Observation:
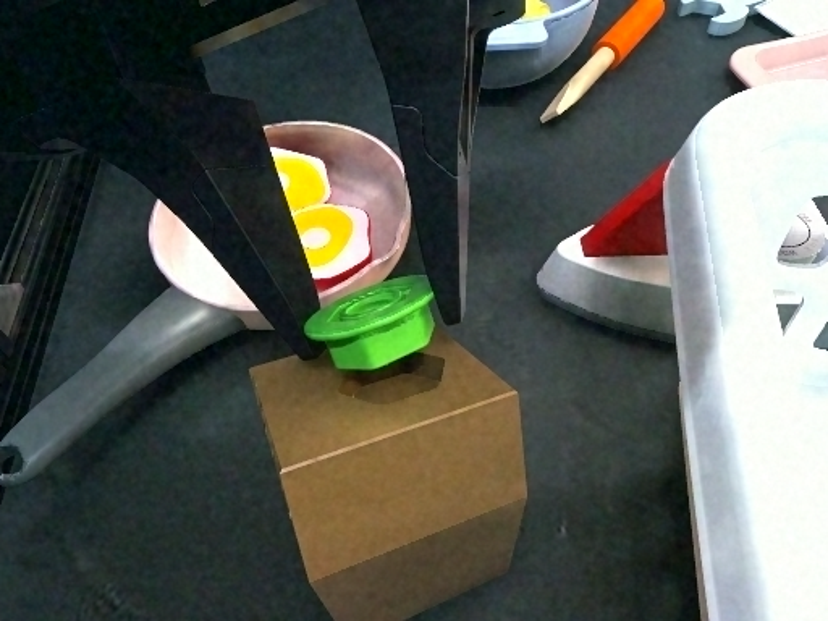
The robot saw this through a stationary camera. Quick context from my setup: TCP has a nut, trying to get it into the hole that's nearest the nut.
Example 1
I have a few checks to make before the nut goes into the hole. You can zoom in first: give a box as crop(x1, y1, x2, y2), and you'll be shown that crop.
crop(320, 280, 490, 450)
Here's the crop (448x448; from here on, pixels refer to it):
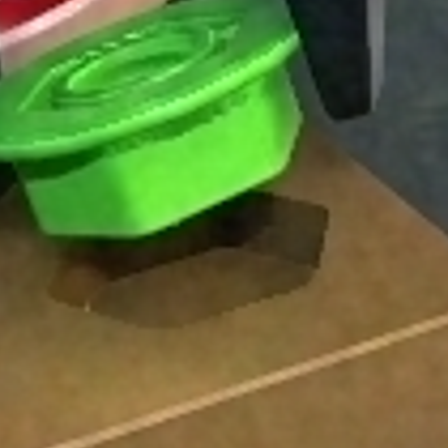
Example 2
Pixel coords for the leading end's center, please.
[175, 176]
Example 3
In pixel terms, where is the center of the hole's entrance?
[191, 250]
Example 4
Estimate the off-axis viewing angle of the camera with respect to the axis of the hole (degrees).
63°
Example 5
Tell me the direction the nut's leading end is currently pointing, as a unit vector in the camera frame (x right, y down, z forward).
[0.32, 0.91, 0.28]
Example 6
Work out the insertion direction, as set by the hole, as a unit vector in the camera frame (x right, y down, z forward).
[0.14, 0.92, 0.37]
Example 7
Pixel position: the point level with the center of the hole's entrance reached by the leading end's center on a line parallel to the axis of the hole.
[187, 243]
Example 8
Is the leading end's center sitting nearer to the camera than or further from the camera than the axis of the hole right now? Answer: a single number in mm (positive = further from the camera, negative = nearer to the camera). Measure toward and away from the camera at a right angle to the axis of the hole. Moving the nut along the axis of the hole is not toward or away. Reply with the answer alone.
2
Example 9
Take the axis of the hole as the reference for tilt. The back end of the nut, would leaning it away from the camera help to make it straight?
No
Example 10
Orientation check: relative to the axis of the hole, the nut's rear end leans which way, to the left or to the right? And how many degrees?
Left, 10°
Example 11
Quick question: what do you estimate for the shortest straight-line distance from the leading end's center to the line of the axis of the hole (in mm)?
2 mm
